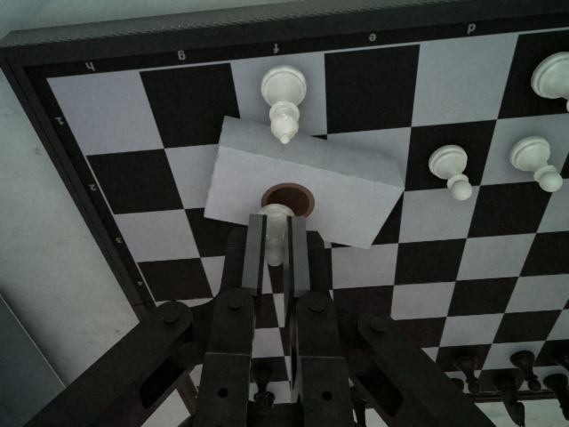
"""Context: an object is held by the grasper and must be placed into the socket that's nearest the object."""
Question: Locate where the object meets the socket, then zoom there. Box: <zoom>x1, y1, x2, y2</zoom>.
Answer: <zoom>220, 160, 350, 290</zoom>
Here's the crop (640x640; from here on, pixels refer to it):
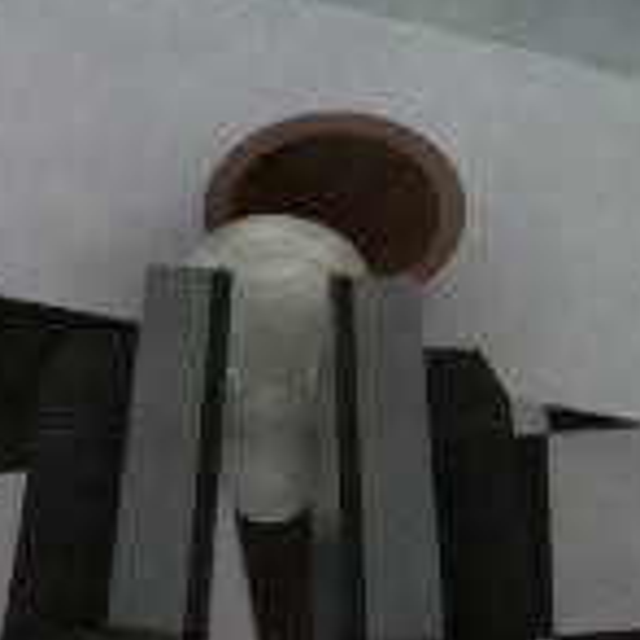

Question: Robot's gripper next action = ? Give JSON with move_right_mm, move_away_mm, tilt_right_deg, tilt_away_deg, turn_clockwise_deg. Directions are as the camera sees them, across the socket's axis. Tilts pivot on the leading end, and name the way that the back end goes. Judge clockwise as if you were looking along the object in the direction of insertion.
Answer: {"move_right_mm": 5.0, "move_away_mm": -5.3, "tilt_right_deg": 1, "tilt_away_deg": 1, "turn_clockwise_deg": 0}

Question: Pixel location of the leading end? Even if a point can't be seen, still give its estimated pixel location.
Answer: [276, 282]

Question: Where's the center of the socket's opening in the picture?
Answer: [334, 215]

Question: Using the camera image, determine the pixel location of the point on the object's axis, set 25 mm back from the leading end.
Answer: [268, 501]

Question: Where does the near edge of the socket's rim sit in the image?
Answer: [334, 132]

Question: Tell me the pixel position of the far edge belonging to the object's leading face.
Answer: [277, 350]

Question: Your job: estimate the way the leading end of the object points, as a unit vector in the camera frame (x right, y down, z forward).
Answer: [0.01, -0.67, 0.75]

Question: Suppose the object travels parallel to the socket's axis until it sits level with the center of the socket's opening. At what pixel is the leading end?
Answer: [276, 262]

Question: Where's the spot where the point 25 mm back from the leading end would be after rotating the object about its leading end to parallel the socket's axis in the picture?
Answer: [274, 503]

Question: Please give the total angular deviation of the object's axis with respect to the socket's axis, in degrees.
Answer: 1.3°
